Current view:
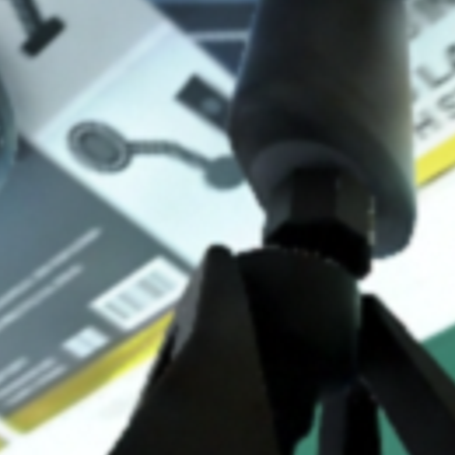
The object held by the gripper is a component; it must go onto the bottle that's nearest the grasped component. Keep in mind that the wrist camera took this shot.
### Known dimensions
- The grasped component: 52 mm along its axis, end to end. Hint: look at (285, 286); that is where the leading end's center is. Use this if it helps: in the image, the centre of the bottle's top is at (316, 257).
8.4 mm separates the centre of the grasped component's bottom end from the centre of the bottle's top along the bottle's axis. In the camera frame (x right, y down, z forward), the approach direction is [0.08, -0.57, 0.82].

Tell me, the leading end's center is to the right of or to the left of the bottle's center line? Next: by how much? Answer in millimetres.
Left, 5.0 mm

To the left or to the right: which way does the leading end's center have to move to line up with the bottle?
Right

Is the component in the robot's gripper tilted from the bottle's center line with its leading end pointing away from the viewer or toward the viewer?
Toward

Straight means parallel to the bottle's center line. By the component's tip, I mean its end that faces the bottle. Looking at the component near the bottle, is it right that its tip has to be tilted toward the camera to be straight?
No

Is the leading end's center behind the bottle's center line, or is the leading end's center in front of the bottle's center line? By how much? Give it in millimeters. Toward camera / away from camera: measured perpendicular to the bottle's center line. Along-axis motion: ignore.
In front, 0.8 mm
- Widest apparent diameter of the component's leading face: 151 px
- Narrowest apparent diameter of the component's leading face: 72 px
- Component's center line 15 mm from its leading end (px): (274, 369)
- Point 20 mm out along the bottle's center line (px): (308, 346)
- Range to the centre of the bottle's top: 15.6 cm
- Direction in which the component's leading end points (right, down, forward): [0.10, -0.75, 0.65]
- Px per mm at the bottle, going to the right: 5.5
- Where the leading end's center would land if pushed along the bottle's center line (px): (289, 250)
